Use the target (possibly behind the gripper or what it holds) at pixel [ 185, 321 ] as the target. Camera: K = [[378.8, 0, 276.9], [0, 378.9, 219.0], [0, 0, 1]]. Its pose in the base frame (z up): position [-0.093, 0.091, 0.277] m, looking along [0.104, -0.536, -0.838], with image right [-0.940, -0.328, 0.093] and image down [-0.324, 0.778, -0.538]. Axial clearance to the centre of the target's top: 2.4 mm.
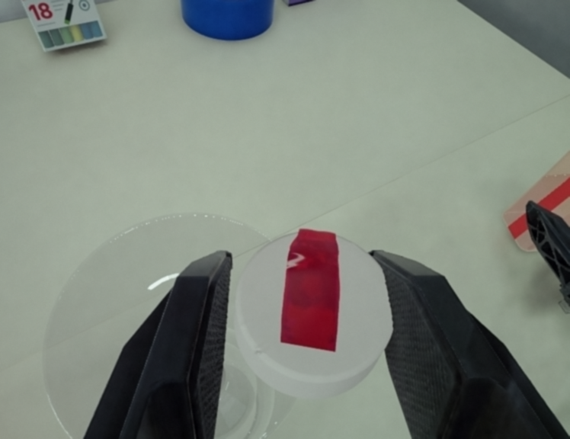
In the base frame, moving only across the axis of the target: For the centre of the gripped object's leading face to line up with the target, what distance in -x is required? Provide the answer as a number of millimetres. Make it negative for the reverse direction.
-31
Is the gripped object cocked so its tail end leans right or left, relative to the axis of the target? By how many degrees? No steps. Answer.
Left, 4°
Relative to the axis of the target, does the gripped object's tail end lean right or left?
Left
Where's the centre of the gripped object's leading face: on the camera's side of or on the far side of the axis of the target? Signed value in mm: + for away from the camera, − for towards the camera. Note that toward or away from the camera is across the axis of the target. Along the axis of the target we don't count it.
3
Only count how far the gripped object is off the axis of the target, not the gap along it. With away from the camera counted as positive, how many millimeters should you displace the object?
-3 mm
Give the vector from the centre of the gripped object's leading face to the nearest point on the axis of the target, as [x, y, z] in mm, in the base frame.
[30.6, 12.0, 0.0]
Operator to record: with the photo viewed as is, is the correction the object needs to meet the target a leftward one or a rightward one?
Leftward
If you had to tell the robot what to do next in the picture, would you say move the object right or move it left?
I'd say move it left.
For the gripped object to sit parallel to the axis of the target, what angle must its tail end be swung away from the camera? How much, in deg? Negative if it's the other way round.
-1
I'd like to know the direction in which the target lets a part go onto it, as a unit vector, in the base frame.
[0.00, 0.00, -1.00]
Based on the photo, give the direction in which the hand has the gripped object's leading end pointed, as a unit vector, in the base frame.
[-0.07, 0.00, -1.00]
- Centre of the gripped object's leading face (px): (309, 317)
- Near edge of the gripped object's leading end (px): (309, 399)
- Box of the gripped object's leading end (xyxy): [234, 252, 384, 399]
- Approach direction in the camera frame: [-0.09, 0.54, 0.84]
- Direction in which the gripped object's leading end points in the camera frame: [-0.03, 0.56, 0.83]
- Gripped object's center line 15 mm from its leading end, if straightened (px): (320, 296)
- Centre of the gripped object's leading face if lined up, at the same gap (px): (184, 318)
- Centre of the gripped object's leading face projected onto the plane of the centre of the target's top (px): (308, 320)
